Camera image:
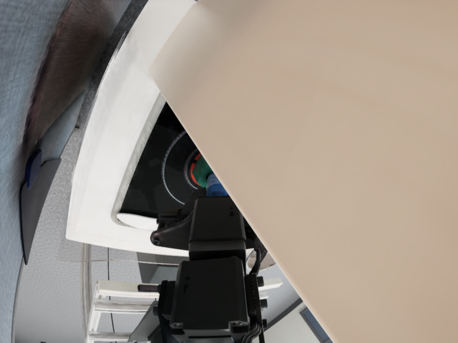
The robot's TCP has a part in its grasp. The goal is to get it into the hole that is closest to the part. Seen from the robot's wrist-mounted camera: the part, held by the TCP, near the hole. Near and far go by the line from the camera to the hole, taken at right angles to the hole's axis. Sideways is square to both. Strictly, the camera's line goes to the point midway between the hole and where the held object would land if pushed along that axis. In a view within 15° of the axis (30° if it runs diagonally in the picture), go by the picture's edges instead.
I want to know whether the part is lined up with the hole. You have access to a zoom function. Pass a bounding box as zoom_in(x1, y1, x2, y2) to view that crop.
zoom_in(170, 120, 270, 220)
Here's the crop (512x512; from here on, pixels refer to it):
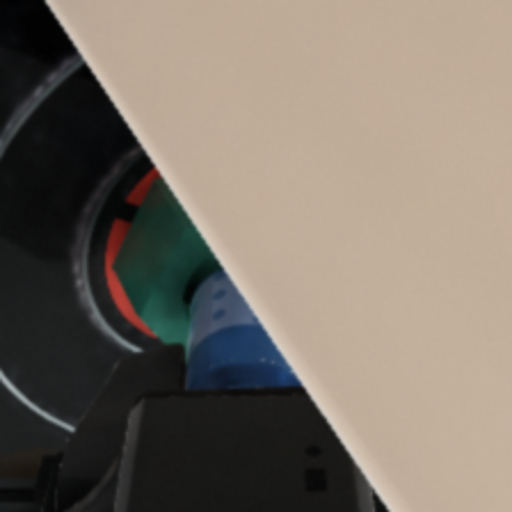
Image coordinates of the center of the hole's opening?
(239, 293)
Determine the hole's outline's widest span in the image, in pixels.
120 px
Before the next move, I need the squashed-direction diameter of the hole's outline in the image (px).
91 px
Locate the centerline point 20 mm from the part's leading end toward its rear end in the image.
(247, 374)
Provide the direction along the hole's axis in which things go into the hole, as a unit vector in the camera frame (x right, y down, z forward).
[-0.41, -0.52, 0.75]
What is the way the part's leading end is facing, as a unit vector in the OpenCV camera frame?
[-0.04, -0.56, 0.83]
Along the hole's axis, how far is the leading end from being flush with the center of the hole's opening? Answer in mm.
4.7 mm
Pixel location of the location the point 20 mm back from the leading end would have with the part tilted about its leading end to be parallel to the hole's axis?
(288, 369)
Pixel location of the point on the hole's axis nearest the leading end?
(248, 306)
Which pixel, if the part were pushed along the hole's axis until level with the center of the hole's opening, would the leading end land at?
(238, 294)
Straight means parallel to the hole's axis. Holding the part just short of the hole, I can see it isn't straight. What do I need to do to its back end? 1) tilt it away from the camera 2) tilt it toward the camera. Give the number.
1
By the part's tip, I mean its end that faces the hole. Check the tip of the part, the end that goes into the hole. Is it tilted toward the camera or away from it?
Away from it
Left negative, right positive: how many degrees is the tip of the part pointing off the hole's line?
19°
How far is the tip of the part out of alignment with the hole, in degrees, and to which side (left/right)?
19 degrees, right
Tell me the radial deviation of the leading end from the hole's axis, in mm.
0.4 mm
